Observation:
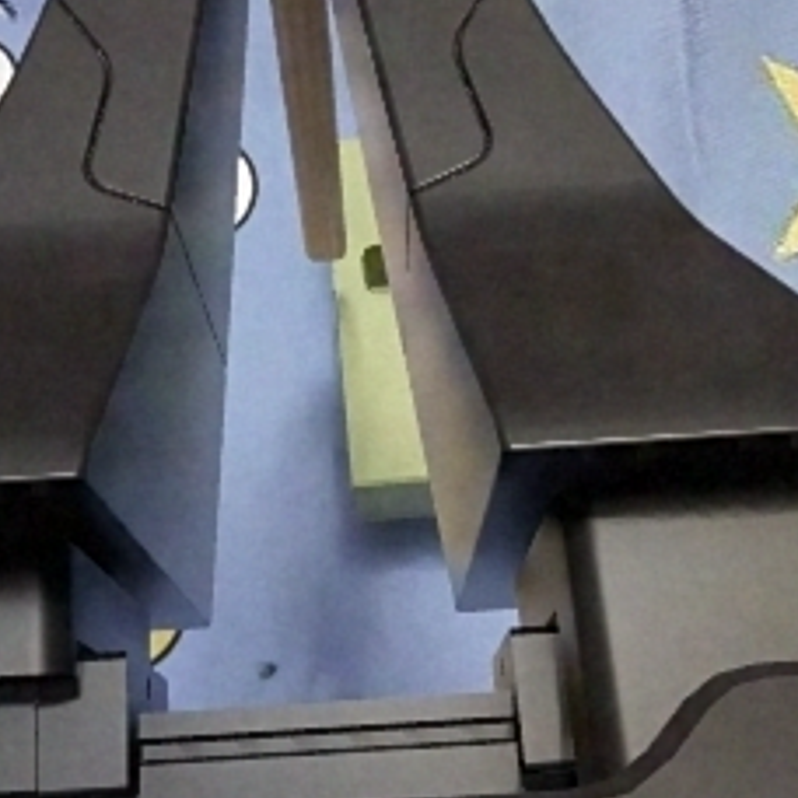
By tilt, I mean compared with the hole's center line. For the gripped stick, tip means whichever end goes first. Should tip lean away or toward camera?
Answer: away
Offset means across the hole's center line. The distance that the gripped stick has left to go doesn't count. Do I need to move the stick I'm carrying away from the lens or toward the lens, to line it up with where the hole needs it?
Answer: I need to move it away from the lens.
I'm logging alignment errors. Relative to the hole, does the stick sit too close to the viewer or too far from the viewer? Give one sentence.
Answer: It sits too close to the viewer.
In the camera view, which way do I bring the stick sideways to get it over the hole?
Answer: To the right
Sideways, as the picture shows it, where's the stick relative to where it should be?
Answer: Too far left
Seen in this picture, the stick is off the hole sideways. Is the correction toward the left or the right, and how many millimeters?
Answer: Toward the right, 9.1 mm
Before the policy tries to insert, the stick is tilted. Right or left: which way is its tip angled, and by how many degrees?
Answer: Left, 1.8 degrees
